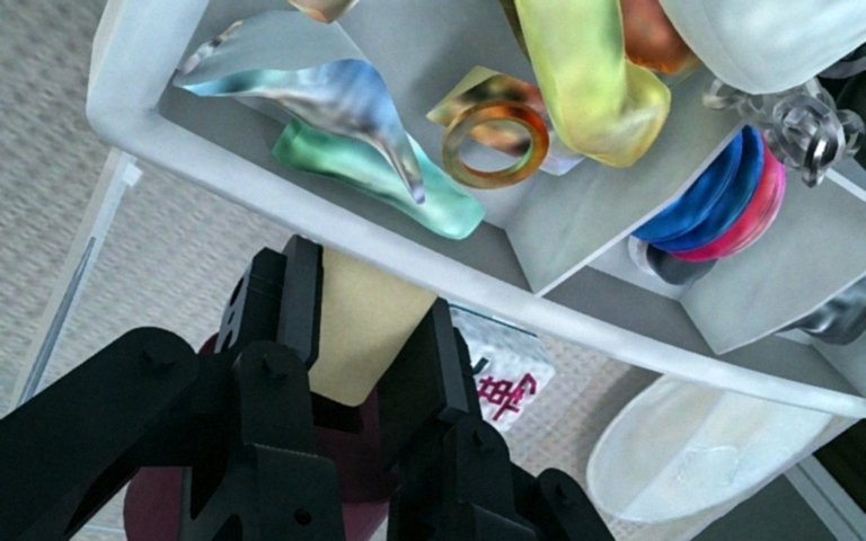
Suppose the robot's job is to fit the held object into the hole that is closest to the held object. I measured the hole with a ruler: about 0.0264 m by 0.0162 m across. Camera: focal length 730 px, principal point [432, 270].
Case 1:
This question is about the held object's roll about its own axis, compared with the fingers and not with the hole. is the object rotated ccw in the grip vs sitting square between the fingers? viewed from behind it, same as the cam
no
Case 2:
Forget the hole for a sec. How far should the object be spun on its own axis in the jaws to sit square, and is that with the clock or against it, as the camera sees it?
2 degrees against the clock
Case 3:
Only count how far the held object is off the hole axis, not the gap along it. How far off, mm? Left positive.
4.5 mm
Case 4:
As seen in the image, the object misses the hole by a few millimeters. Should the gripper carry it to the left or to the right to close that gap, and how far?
To the right, 4.5 mm
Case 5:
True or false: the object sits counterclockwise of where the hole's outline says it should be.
False.
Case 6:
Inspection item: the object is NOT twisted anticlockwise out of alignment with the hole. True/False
True
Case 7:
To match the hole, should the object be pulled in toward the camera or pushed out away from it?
Pushed out
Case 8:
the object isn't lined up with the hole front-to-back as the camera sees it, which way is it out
forward, toward the camera
